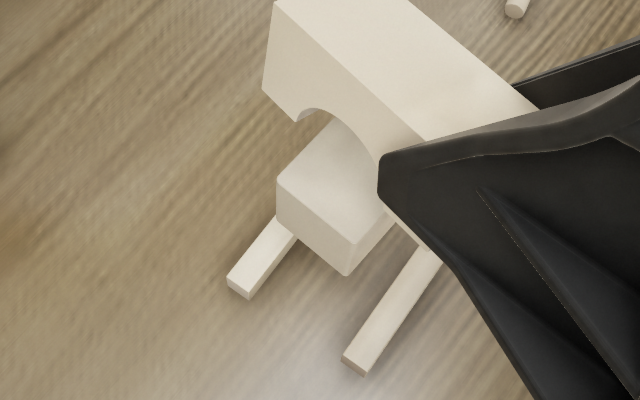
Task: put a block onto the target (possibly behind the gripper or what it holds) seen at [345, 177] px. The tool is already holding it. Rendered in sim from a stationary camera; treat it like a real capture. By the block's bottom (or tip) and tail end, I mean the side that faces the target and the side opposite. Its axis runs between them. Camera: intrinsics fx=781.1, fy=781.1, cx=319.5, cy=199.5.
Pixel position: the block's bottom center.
(380, 141)

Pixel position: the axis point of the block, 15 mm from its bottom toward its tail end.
(394, 101)

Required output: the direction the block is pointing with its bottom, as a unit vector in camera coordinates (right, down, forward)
[-0.16, 0.59, 0.79]

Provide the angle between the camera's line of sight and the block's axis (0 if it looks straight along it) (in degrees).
43

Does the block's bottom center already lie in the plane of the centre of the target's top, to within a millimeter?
no

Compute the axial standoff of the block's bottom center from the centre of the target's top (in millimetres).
26.8

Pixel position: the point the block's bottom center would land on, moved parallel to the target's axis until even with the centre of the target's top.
(368, 185)

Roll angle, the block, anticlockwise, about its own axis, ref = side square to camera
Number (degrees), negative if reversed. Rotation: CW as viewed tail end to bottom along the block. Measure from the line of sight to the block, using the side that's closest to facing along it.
-32

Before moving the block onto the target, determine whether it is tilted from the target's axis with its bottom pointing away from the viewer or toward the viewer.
toward

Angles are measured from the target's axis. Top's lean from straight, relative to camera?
14° away from the camera.

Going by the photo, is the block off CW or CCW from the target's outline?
It's off 10° CW.

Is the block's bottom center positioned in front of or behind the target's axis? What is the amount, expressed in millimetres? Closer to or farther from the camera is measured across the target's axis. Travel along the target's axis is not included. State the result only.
0.8 mm in front

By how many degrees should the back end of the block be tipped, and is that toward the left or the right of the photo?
3°, toward the left.

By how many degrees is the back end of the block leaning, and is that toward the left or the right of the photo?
3°, toward the right.
